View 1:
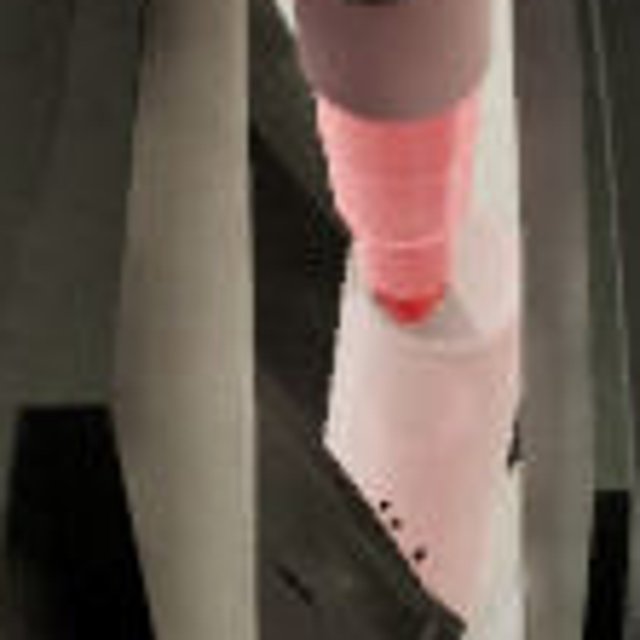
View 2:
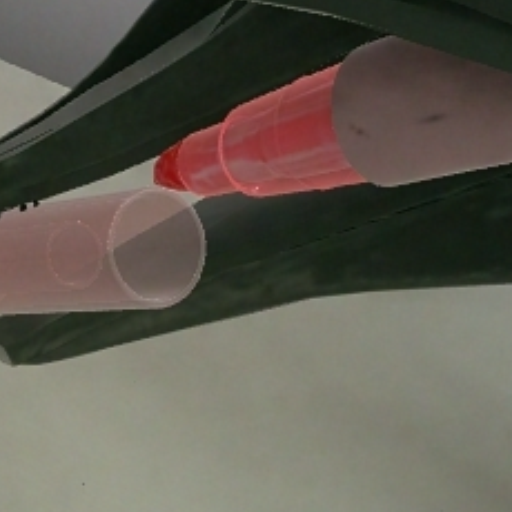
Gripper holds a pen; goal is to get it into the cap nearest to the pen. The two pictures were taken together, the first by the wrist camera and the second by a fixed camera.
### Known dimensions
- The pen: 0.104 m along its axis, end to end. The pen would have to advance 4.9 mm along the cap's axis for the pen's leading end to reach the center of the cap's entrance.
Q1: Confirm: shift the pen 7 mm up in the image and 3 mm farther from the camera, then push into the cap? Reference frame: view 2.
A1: Not yet. That move goes the wrong way. Tilt the pen's rear end 3.7° down in the image and 5.0° closer to the camera, pivoting on its leading end. Shift the pen 7 mm down in the image and 3 mm farther from the camera. Then push it straight in.
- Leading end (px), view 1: [408, 320]
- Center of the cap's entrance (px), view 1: [442, 274]
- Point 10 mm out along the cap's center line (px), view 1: [455, 183]
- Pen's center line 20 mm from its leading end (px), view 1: [397, 122]
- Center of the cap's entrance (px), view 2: [157, 247]
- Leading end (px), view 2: [156, 174]
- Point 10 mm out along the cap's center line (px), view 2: [220, 241]
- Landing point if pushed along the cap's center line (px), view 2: [127, 179]
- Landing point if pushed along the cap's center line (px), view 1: [402, 363]
